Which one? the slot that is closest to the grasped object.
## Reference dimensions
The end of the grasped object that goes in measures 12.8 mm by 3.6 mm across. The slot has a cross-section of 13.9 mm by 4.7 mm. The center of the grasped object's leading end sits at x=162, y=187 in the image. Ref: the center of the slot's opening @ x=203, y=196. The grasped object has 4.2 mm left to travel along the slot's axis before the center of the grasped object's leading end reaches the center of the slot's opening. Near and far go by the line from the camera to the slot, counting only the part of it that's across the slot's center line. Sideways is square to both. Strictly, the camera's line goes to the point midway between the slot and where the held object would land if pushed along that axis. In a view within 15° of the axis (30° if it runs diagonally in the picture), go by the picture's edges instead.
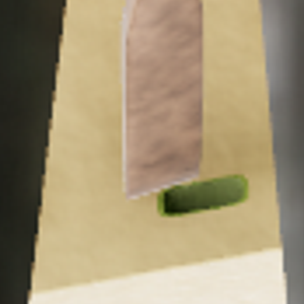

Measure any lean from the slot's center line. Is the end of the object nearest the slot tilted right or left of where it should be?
left
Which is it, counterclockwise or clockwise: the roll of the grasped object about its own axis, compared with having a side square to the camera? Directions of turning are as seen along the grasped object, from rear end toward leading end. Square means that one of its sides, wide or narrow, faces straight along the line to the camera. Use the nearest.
Counterclockwise
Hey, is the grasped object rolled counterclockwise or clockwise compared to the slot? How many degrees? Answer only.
16° counterclockwise
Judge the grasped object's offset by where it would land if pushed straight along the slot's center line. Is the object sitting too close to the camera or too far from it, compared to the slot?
Too far
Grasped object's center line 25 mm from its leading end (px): x=163, y=108
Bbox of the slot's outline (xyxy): [162, 177, 243, 214]
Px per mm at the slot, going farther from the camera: 5.6
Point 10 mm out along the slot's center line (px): x=187, y=167
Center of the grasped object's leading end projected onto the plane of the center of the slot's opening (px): x=169, y=198
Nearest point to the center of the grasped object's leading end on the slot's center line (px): x=196, y=184
